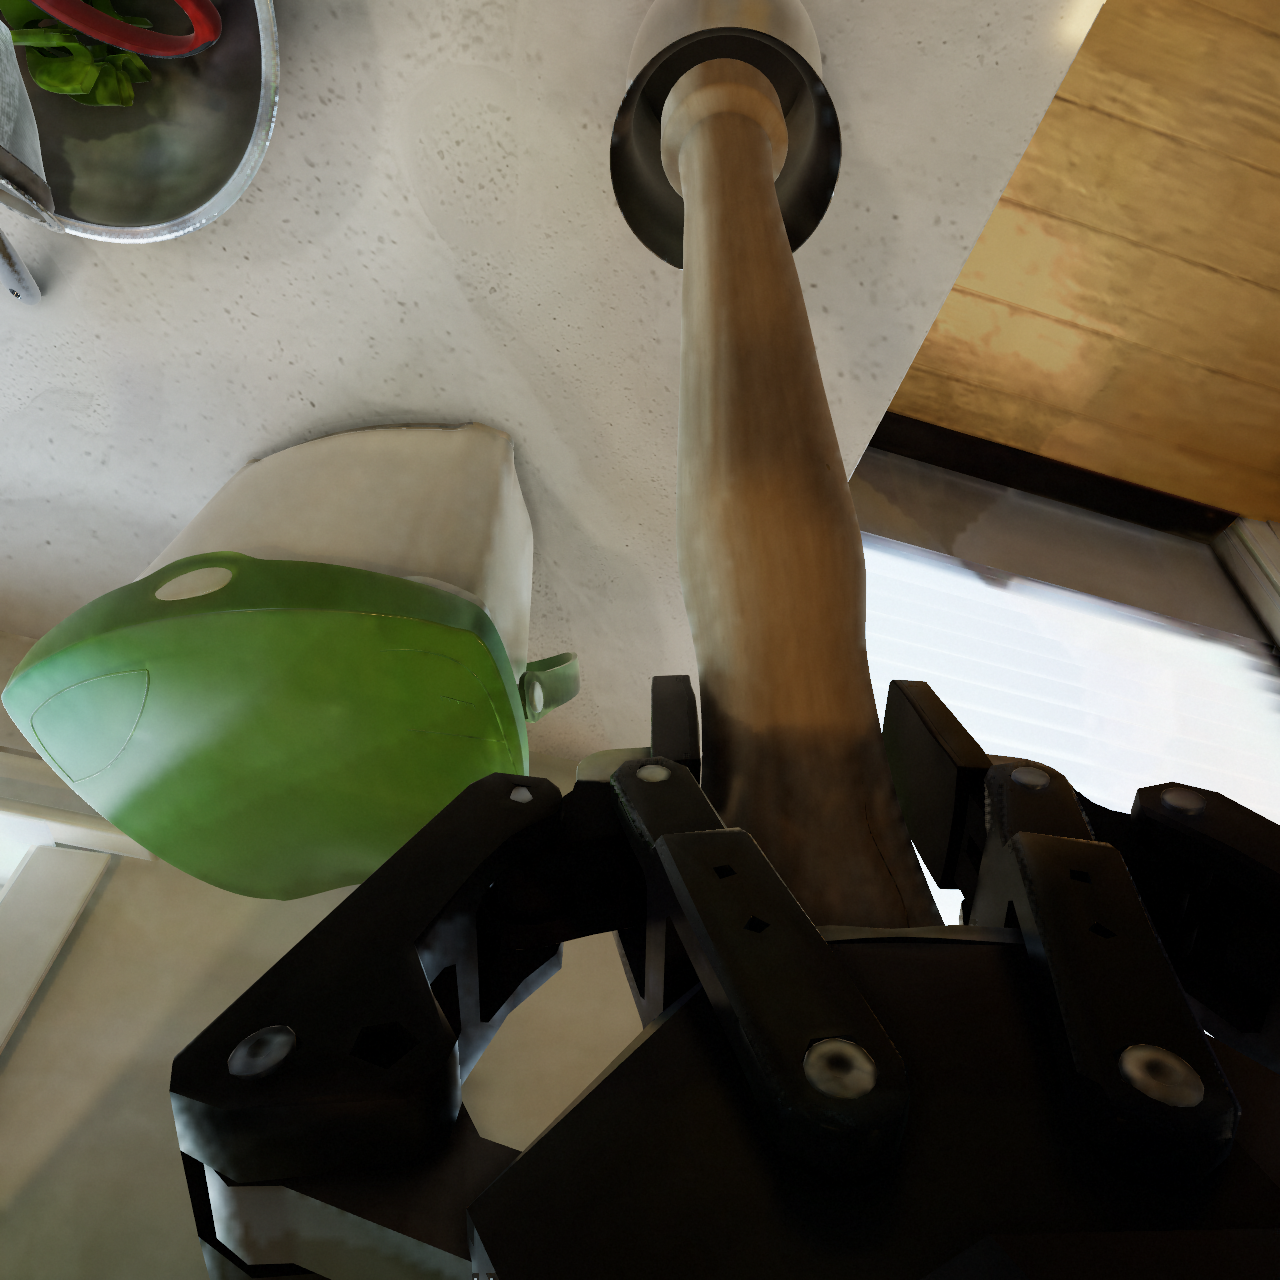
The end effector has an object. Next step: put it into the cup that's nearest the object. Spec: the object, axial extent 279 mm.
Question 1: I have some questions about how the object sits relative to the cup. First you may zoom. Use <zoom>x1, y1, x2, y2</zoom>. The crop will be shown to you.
<zoom>470, 0, 1070, 600</zoom>
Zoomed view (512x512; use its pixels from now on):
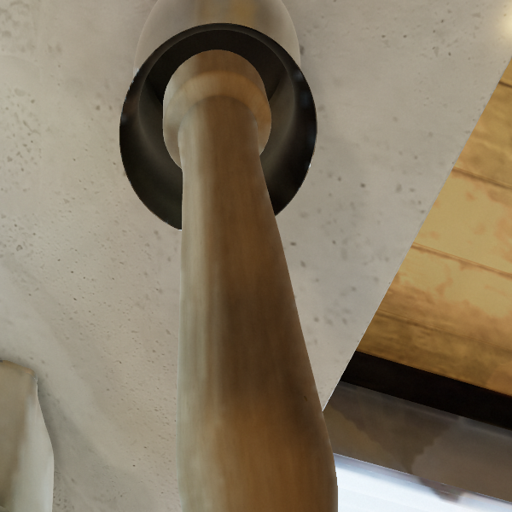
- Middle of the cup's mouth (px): x=217, y=138
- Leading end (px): x=213, y=104
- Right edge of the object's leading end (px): x=264, y=103
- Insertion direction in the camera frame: [0.07, -0.69, 0.72]
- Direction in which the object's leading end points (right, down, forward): [0.00, -0.82, 0.57]
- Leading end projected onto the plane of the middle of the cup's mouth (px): x=213, y=97
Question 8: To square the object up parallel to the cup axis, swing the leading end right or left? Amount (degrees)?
4° right
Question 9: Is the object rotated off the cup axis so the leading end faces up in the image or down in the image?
Up
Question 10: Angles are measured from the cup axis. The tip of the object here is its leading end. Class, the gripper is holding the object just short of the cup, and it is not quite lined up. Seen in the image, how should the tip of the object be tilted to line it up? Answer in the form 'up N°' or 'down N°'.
down 12°
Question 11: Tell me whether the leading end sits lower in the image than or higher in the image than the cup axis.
Higher
